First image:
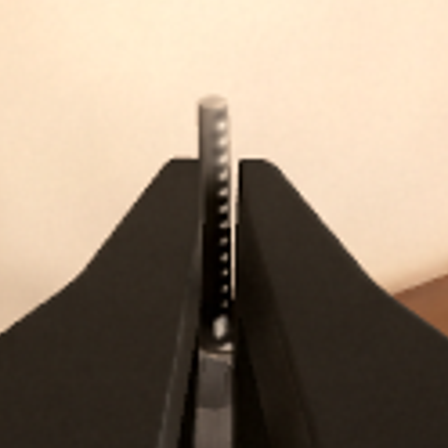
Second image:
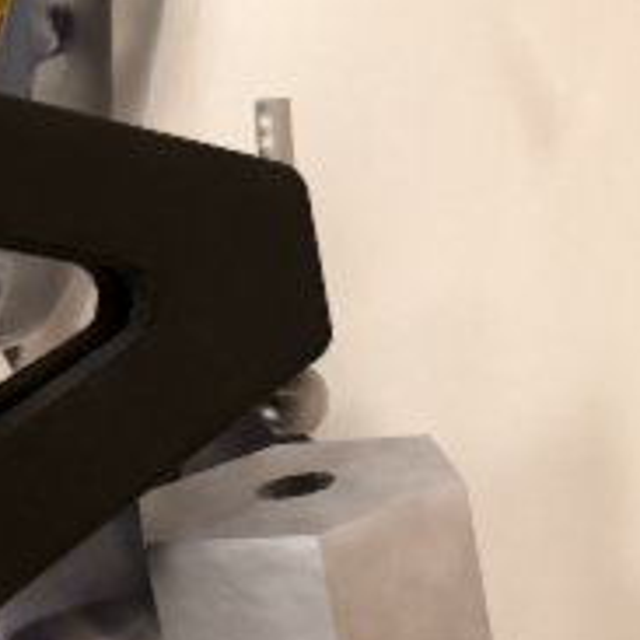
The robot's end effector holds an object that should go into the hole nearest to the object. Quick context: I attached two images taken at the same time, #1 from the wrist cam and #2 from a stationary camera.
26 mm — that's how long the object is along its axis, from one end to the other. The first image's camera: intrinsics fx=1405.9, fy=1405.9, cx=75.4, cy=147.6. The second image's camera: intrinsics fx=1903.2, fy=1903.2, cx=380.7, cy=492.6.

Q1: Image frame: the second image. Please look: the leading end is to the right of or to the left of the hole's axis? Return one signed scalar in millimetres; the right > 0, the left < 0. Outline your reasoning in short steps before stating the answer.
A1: Leading end at (295, 432), hole at (295, 485)
Gap along the axis ≈ 4.3 mm
Pushed straight in, it lands at (305, 483)
Its miss has a component of 10.1 px to the right
Scale that way ≈ 12.54 px/mm
Offset = 10.1 / 12.54 = 0.8 mm
=> 0.8
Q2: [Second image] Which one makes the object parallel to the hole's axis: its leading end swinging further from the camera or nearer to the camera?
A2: further
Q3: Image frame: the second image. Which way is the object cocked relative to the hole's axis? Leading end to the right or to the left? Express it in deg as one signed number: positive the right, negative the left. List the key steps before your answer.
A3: Leading end at (295, 432)
20 mm back along its center line: (279, 176)
If it were straight, that would be at (247, 182)
The difference has a component of 33.0 px to the right
At about 12.99 px/mm, that's 33.0 / 12.99 = 2.5 mm
Its rear end leans asin(2.5 / 20) = 7° that way, so its leading end points to the left
=> -7
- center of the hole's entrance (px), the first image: (210, 383)
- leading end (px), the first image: (217, 347)
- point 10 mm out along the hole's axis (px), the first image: (220, 309)
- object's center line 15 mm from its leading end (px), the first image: (217, 210)
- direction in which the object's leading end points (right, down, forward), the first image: [0.04, 0.89, 0.46]
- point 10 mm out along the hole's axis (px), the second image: (271, 365)
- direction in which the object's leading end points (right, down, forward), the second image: [0.05, 0.99, 0.13]
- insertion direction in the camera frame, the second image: [0.17, 0.94, 0.28]
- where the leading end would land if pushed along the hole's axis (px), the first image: (212, 378)
